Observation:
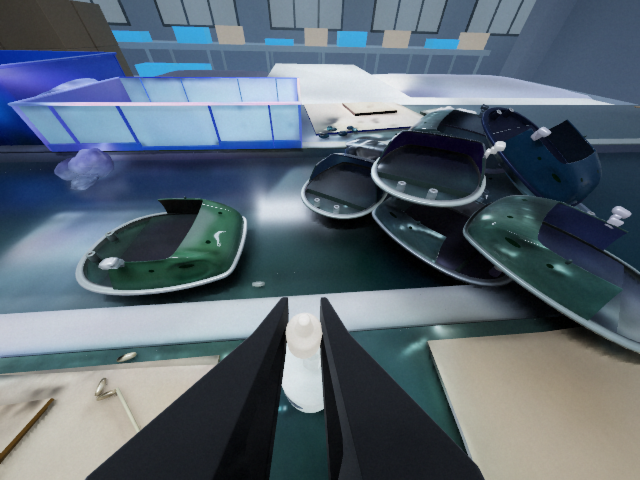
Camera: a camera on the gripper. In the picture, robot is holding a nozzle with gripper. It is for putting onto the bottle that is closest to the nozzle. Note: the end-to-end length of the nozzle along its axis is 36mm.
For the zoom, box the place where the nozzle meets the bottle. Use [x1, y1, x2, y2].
[270, 270, 400, 400]
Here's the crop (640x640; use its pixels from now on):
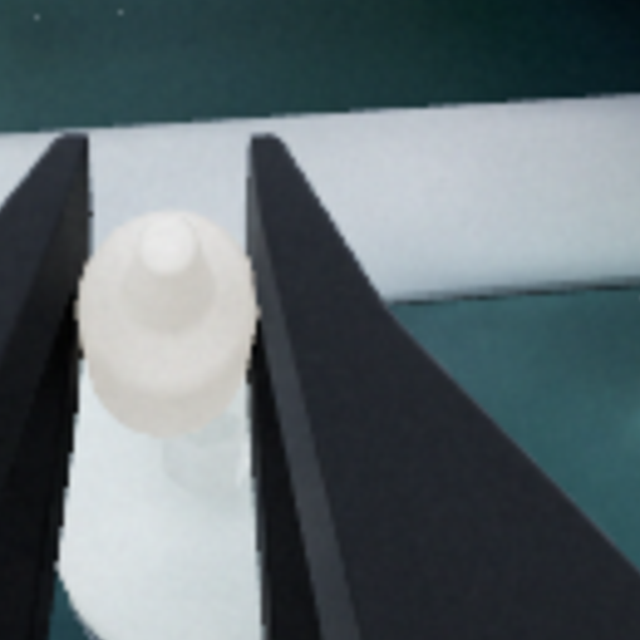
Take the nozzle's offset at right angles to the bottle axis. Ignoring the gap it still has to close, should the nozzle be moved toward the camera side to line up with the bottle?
No
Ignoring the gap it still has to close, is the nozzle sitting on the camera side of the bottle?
Yes
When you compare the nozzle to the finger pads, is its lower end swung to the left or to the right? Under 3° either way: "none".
none
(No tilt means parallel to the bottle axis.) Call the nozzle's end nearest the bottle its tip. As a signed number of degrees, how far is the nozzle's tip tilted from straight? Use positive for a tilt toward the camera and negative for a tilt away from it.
-7.3°
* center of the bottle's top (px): [206, 401]
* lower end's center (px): [168, 344]
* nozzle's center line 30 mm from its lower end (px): [159, 258]
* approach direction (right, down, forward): [-0.02, 0.71, 0.71]
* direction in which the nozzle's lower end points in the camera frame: [-0.04, 0.61, 0.79]
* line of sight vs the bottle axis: 16.8°
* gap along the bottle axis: 23 mm
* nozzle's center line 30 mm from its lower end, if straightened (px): [155, 212]
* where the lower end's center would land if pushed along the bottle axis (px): [174, 413]
